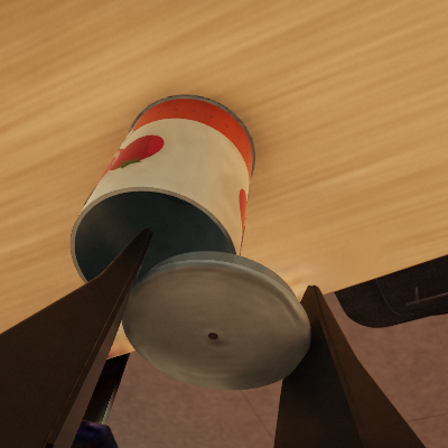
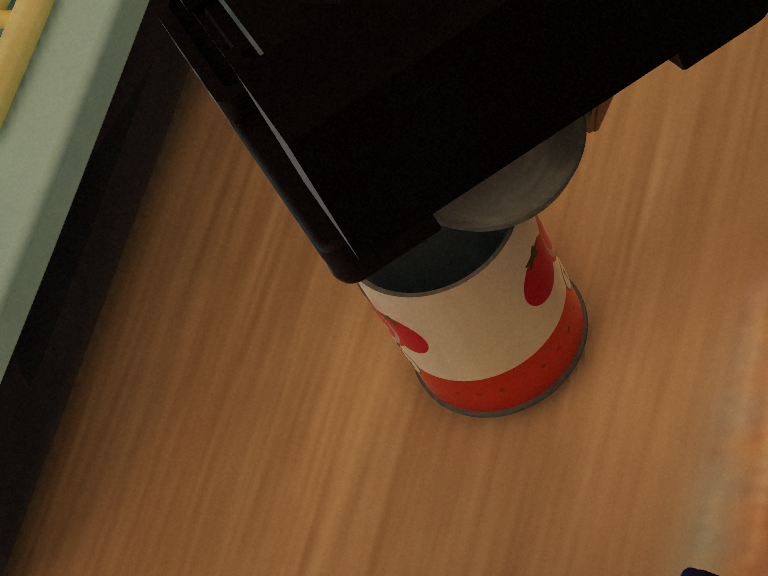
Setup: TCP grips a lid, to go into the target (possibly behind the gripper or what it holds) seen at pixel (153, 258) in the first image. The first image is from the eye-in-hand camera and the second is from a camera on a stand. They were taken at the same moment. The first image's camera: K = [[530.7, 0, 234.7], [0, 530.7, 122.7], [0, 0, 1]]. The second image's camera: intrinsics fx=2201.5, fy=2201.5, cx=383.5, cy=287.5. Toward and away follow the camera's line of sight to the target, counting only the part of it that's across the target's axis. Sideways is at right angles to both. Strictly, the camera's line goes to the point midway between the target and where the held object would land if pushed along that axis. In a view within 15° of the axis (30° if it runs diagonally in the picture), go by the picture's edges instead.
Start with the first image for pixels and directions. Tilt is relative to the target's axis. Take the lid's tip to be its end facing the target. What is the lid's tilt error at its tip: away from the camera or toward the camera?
The tip is off by 6° toward the camera.
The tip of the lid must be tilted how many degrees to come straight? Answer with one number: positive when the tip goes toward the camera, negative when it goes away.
-6°
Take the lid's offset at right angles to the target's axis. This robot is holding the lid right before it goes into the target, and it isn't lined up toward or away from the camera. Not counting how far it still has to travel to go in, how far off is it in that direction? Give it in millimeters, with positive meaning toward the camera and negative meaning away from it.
-3.9 mm
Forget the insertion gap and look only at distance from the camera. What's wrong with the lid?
Too far from the camera.
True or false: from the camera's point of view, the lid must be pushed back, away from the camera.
False
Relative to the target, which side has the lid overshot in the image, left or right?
Right
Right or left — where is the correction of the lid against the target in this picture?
Left
